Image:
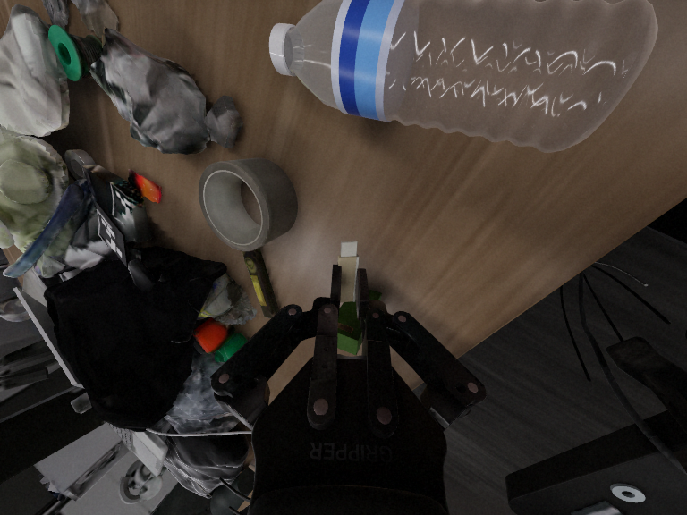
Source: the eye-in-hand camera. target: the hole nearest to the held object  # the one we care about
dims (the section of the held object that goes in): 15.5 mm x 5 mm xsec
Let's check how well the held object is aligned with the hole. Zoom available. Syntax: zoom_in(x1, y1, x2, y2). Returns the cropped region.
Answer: zoom_in(280, 240, 410, 370)
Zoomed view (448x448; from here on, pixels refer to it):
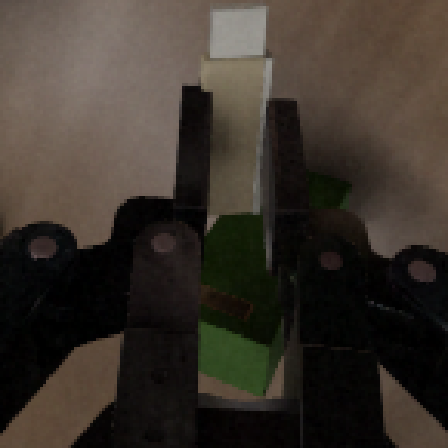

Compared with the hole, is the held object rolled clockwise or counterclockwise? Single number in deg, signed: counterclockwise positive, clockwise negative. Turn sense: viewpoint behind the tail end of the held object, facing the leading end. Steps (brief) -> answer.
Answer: Across its leading end, its midline runs from (196, 213) to (257, 207)
Matched to the hole, that would run from (198, 201) to (256, 219)
So it's rolled about 35° counterclockwise
So: 35

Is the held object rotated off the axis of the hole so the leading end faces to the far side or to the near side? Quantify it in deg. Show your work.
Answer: If it were straight, the held object would be seen about 51° from end-on
It's seen about 50° from end-on
Its tail end leans 51 - 50 = 1° to the near side, so its leading end points to the far side
So: 1 degree to the far side

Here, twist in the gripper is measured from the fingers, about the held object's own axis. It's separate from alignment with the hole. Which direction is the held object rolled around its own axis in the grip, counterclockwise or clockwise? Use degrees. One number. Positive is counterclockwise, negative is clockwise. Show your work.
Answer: Across its leading end, its midline runs from (196, 213) to (257, 207)
Square in the fingers, that would run from (195, 209) to (258, 211)
So it's rolled about 12° counterclockwise
So: 12

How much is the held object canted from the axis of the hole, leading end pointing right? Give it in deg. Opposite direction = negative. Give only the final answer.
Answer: 1
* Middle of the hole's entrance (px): (218, 300)
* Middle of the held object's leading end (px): (227, 210)
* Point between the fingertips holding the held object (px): (231, 118)
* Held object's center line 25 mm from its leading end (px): (232, 125)
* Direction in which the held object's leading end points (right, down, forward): [-0.04, 0.87, 0.49]
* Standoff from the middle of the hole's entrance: 28.6 mm
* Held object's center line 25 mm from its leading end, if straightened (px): (234, 124)
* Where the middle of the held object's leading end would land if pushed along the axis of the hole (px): (219, 297)
